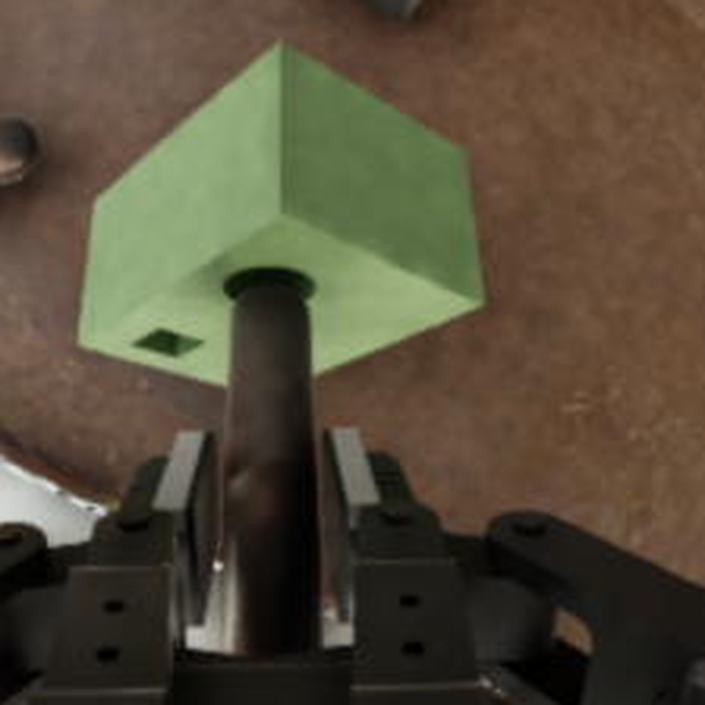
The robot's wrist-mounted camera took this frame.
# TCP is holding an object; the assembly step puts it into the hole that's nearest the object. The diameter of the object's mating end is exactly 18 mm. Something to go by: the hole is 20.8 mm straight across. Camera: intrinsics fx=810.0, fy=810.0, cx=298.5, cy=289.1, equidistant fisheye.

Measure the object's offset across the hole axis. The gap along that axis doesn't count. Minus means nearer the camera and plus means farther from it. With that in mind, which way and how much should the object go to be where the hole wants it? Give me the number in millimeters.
-3.4 mm

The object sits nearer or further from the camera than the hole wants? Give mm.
Further, 3.4 mm.

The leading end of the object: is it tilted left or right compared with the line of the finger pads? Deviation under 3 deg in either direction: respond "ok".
ok

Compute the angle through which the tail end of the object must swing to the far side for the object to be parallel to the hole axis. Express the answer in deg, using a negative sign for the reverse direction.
12

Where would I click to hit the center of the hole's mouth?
(269, 288)

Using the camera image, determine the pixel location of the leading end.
(270, 305)

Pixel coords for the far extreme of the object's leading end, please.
(270, 326)

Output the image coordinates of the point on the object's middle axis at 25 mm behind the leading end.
(270, 401)

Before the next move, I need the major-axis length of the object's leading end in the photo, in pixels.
73

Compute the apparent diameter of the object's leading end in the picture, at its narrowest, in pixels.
44

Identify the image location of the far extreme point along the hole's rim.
(269, 308)

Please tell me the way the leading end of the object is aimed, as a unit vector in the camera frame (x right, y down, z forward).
[-0.02, -0.79, 0.62]

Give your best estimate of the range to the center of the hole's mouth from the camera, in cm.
18.1 cm

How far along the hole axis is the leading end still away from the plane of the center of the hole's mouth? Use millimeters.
2.5 mm

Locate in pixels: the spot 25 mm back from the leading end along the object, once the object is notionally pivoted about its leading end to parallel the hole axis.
(270, 410)

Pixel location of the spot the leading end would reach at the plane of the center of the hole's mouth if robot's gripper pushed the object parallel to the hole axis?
(270, 295)

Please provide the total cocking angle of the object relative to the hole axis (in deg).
12
